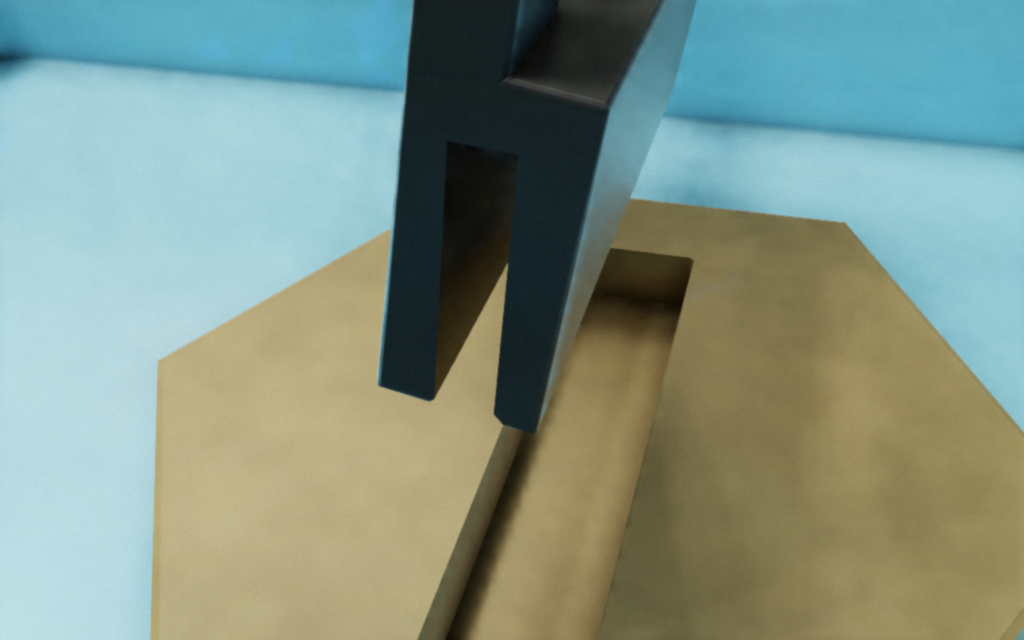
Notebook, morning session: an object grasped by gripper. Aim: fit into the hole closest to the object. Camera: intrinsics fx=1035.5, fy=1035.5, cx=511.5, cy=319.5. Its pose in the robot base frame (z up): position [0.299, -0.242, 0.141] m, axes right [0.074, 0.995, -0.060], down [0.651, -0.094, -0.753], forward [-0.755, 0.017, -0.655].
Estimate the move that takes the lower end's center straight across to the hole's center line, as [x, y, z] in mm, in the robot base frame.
[2.1, 0.9, 0.0]
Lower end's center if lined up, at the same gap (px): [569, 213]
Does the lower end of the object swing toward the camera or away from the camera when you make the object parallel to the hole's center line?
Away
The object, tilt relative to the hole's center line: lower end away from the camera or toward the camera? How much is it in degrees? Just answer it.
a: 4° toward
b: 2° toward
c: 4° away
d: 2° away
a
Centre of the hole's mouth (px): [575, 429]
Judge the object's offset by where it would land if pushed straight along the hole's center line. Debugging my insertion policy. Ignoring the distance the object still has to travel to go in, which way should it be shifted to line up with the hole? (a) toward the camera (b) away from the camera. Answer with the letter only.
a
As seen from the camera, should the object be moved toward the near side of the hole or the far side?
near
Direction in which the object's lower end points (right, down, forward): [-0.15, 0.78, 0.61]
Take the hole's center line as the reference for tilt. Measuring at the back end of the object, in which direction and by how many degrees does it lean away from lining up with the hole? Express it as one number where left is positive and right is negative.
-12°
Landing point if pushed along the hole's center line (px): [567, 420]
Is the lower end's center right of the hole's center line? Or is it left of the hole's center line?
Left
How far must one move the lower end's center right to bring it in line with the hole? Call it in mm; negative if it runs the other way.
+1.1
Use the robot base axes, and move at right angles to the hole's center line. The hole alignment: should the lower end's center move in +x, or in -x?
+x
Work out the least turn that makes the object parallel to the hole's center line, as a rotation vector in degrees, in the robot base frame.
[12, 2, 0]
